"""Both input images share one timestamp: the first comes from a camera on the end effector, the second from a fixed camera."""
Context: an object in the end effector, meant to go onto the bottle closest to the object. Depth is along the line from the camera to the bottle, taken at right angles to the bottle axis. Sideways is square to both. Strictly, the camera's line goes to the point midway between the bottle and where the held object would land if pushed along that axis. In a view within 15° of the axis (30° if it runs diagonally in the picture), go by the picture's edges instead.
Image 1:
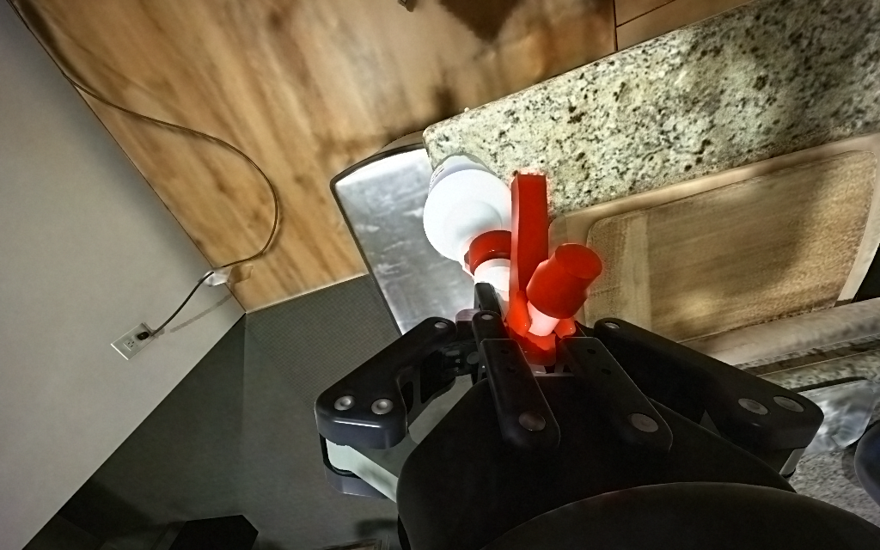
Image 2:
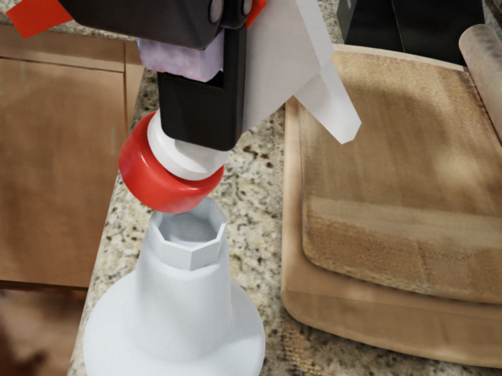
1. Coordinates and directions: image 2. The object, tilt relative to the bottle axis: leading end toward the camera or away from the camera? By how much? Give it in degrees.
Away, 11 degrees
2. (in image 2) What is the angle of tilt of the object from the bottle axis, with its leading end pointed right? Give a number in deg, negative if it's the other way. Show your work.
Leading end at [164, 170]
50 mm back along its center line: [238, 83]
If it were straight, that would be at [170, 44]
The difference has a component of 70.2 px right
At about 3.62 px/mm, that's 70.2 / 3.62 = 19.4 mm
Its tail end leans asin(19.4 / 50) = 23° that way, so its leading end points left
So: -23
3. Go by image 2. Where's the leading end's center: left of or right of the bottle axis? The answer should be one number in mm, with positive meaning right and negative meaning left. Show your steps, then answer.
Leading end at [164, 170], bottle at [188, 219]
Gap along the axis ≈ 12.6 mm
Pushed straight on, it lands at [163, 194]
Its miss has a component of 27.0 px left
Scale that way ≈ 2.82 px/mm
Offset = 27.0 / 2.82 = 9.6 mm
So: -9.6
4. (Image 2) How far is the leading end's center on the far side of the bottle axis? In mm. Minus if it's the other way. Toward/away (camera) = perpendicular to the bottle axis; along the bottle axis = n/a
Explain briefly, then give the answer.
Image 2: leading end at [164, 170], bottle at [188, 219]
Image 1: leading end at [496, 249], bottle at [481, 260]
Let g be the gap along the axis, d the offset away from image 2's camera, and s the offset to the right in image 2
s ≈ -9.6 mm
In image 2 it looks 16.0 mm out along the axis: 0.64 g + 0.77 d + 0.03 s = 16.0
In image 1 it looks 10.0 mm across the axis (right is positive): 1.0 d + 0.08 s = 10.0
Solving: g = 12.5 mm, d = 10.8 mm
So: +10.8
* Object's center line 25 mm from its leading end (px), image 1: [500, 283]
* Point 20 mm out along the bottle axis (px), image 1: [485, 274]
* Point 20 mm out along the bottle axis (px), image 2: [193, 180]
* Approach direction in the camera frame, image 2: [-0.15, 0.68, 0.72]
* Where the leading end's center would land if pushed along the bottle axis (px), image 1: [492, 241]
